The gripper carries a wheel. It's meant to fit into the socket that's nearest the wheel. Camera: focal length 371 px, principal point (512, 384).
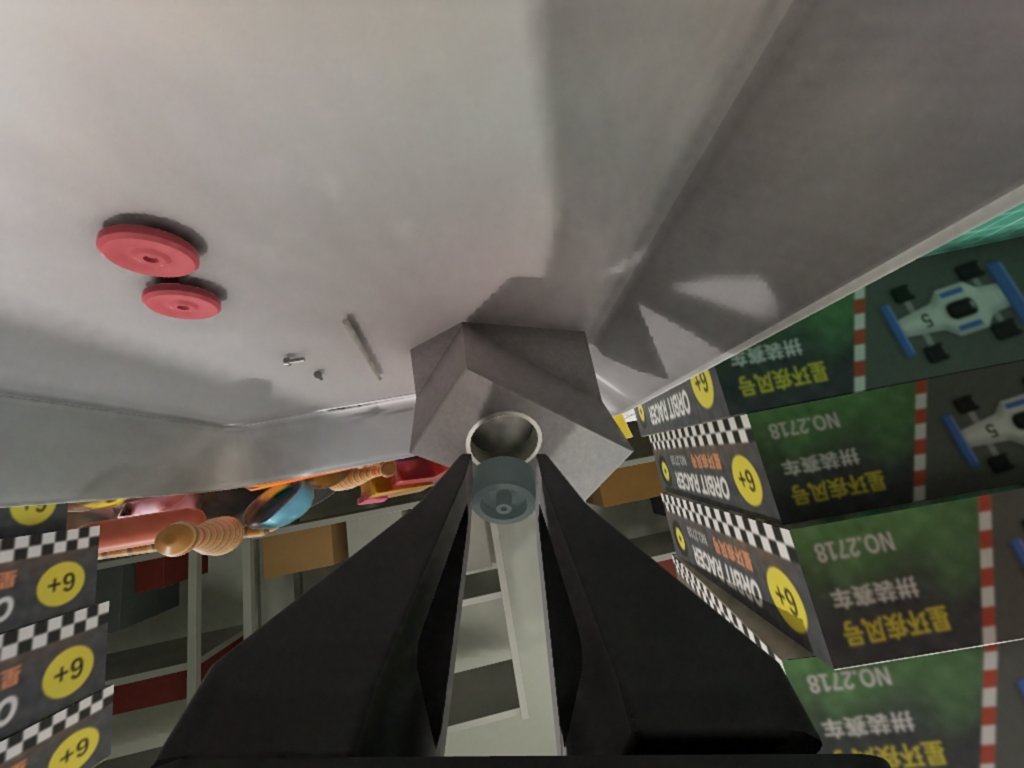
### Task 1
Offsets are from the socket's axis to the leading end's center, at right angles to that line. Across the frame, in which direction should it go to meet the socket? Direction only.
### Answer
right

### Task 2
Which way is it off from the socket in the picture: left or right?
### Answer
Left

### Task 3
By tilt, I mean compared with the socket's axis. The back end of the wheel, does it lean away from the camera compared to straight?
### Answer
Yes

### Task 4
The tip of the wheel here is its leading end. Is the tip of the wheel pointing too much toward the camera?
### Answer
Yes

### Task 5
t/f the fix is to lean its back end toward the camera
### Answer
true

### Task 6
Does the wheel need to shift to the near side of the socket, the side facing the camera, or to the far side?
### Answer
near

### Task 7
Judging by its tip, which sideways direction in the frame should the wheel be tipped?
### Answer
Left
